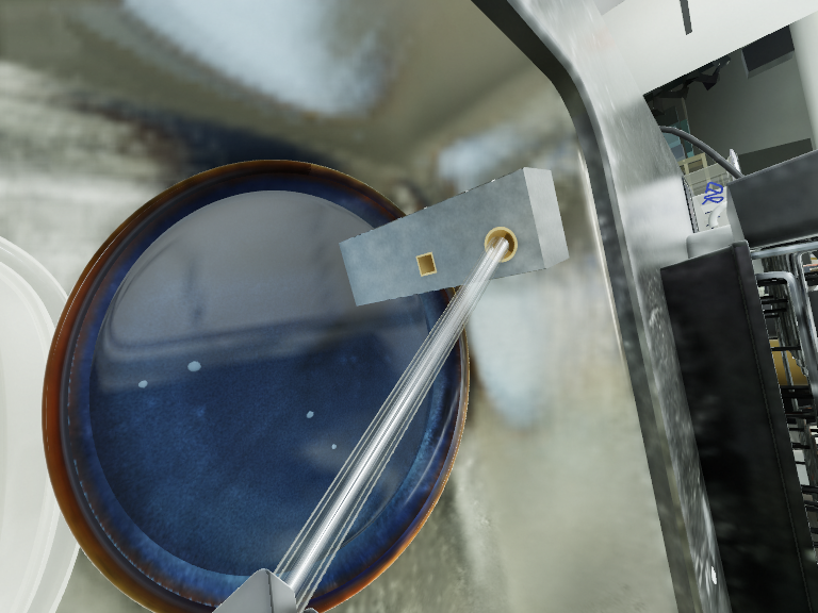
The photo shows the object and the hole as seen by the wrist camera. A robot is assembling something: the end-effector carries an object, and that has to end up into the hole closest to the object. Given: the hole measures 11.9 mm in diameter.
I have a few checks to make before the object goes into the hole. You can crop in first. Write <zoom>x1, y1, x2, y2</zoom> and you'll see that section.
<zoom>420, 200, 530, 310</zoom>
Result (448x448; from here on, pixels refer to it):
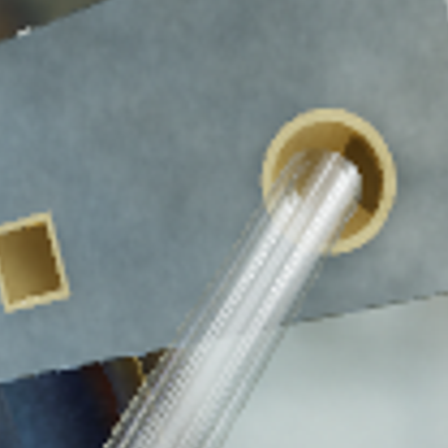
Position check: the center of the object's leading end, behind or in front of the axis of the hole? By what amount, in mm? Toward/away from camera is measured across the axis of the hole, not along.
0 mm
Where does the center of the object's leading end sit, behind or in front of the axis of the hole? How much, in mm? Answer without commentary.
0 mm
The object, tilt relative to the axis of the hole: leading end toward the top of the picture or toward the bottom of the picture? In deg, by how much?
up, 24 deg
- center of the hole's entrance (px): [326, 182]
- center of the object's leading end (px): [321, 184]
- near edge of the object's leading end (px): [359, 174]
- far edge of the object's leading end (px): [286, 193]
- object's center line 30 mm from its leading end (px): [215, 361]
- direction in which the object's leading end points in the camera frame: [0.47, -0.61, 0.64]
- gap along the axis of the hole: 2 mm
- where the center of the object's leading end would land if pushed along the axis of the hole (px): [330, 181]
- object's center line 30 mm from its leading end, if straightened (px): [160, 227]
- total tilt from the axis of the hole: 24 deg
